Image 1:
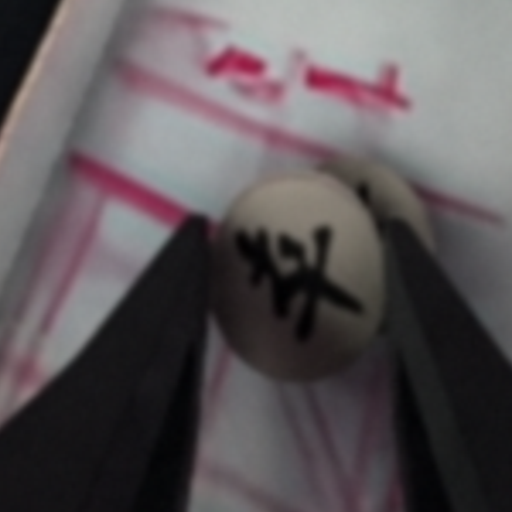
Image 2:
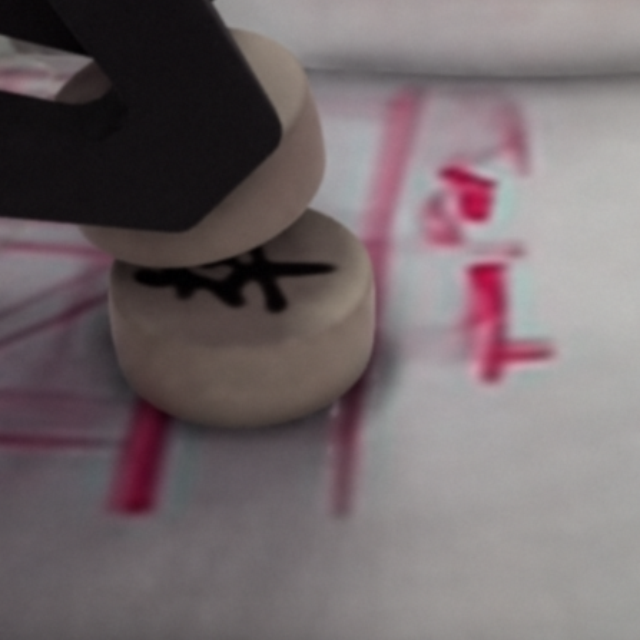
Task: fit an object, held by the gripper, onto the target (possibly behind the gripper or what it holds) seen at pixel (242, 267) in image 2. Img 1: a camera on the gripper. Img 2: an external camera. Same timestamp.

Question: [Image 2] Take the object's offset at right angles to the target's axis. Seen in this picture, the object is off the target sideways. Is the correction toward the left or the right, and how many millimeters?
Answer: Toward the right, 3.5 mm
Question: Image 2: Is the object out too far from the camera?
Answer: Yes
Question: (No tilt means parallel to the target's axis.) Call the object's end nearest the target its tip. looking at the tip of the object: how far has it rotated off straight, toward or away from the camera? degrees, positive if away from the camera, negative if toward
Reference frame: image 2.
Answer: +5.4°
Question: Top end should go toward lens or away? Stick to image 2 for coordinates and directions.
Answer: away
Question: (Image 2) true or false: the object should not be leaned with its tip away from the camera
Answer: true
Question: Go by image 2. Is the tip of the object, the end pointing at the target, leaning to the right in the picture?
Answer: Yes
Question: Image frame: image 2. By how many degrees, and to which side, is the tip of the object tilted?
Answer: 10.8° to the right
